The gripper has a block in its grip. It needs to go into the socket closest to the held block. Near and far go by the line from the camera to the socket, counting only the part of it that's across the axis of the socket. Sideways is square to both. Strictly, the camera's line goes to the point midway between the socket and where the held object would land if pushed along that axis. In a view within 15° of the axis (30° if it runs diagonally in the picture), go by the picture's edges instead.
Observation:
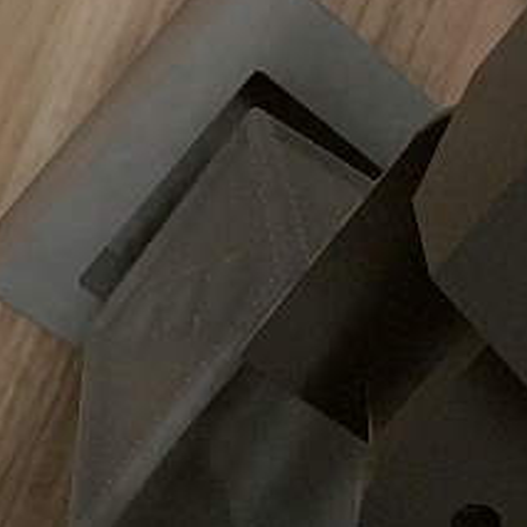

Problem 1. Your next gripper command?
Swing the block's back end 7° to the right and 4° toward the viewer, pivoting on its leading end. Turn it 6° clockwise, as seen from its back end. Move the block 1 mm toward the viewer. Then guide it straight in.
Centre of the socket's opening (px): (271, 251)
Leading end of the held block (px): (284, 283)
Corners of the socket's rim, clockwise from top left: (257, 67), (448, 224), (283, 418), (74, 282)
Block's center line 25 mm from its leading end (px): (304, 363)
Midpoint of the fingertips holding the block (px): (307, 369)
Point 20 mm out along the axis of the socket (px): (292, 294)
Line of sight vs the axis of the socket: 27°
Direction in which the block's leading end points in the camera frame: [-0.18, -0.35, 0.92]
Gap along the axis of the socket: 13 mm
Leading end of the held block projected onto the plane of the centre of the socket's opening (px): (271, 255)
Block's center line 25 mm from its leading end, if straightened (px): (316, 347)
